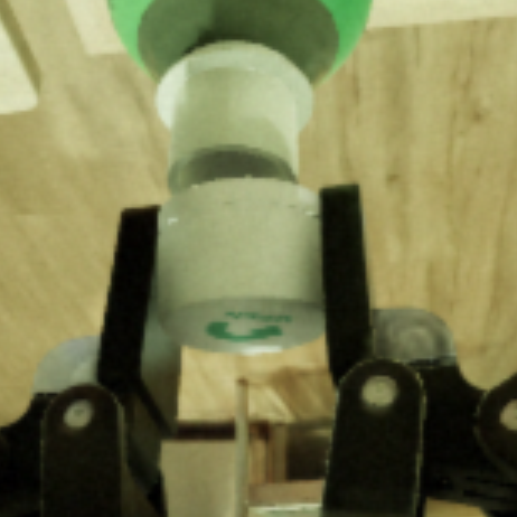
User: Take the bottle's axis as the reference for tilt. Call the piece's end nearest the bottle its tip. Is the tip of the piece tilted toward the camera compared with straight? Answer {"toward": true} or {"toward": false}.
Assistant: {"toward": true}
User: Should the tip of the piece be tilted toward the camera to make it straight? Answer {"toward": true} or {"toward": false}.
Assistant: {"toward": false}
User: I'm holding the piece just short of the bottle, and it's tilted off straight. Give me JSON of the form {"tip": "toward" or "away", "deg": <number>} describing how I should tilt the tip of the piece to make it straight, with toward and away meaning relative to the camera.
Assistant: {"tip": "away", "deg": 6}
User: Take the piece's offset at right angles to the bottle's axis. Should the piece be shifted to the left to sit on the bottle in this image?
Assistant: Yes
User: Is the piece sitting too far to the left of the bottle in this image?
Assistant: No
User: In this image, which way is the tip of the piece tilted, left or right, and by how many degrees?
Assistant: Left, 3 degrees
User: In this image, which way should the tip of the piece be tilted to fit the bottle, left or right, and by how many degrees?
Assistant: Right, 3 degrees
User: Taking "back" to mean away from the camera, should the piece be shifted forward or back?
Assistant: back
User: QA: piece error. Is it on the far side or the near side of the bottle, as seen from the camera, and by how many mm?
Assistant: Near side, 5 mm
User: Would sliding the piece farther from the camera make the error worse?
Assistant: No
